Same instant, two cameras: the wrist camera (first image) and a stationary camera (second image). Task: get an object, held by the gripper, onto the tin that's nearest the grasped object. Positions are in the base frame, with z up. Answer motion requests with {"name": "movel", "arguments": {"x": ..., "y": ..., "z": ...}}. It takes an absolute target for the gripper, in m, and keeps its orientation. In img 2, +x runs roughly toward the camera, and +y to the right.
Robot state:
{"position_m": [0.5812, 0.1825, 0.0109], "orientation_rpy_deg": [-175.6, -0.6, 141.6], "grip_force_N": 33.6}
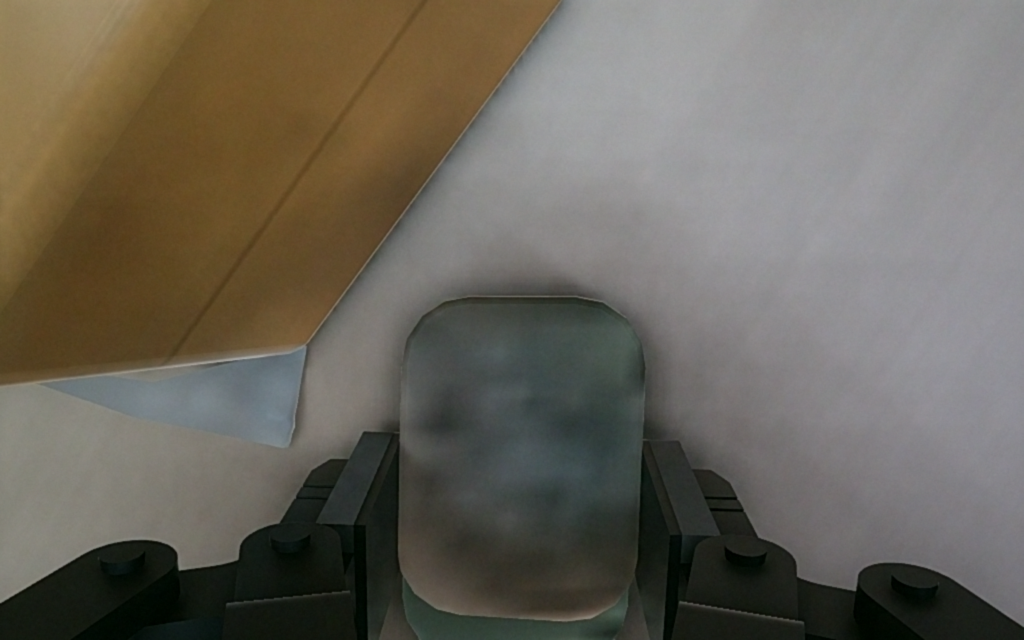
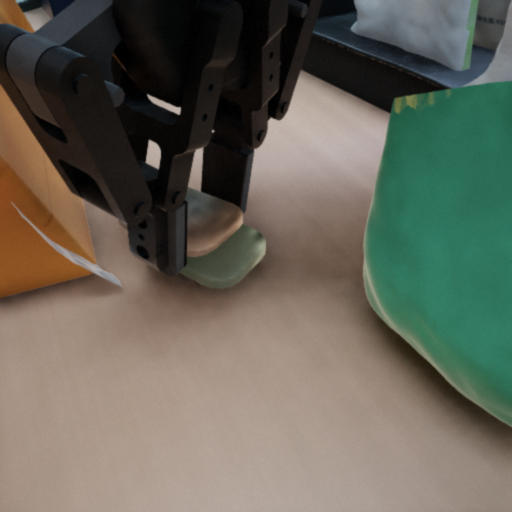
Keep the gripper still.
{"name": "movel", "arguments": {"x": 0.5812, "y": 0.1825, "z": 0.0109}}
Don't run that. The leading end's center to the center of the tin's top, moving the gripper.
{"name": "movel", "arguments": {"x": 0.5893, "y": 0.1924, "z": 0.0068}}
